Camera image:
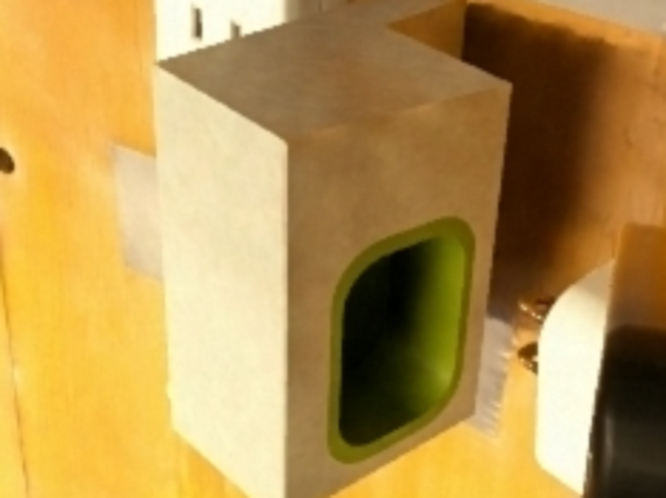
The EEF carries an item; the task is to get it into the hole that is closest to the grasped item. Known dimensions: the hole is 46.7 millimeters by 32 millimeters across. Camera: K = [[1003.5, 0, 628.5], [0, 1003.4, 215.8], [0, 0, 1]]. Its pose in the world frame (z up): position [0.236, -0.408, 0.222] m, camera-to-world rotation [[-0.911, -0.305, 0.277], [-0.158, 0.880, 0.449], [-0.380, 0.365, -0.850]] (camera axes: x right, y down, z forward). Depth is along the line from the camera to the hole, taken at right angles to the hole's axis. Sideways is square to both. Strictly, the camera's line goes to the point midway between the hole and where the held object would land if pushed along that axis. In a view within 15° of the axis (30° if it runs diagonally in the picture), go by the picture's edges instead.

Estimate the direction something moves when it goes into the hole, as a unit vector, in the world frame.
[0.96, 0.00, -0.27]
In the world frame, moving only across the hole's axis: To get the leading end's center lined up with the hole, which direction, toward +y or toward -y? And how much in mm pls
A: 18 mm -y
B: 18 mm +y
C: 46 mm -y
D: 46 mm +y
B
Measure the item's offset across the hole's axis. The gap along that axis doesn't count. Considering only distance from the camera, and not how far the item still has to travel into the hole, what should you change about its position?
Move it farther from the camera
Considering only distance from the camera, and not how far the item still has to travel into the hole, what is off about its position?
It is too close to the camera
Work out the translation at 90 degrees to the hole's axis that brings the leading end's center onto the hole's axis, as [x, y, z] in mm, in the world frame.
[1.1, 18.3, 3.8]
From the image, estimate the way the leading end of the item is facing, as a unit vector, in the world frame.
[0.96, 0.00, -0.28]
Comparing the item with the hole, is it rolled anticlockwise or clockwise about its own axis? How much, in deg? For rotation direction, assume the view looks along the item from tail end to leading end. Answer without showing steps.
8° anticlockwise
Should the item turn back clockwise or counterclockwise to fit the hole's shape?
clockwise
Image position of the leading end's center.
(524, 323)
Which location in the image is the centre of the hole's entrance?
(403, 342)
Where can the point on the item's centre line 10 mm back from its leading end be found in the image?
(563, 347)
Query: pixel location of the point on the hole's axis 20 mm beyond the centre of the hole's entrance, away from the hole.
(469, 387)
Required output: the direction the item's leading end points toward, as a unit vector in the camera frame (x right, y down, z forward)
[-0.77, -0.39, 0.50]
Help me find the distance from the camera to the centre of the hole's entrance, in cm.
21.8 cm
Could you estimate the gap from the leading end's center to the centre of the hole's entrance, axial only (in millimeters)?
28
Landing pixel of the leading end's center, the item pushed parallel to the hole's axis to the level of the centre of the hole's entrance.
(423, 261)
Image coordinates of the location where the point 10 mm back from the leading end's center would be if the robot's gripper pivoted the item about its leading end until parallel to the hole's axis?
(563, 347)
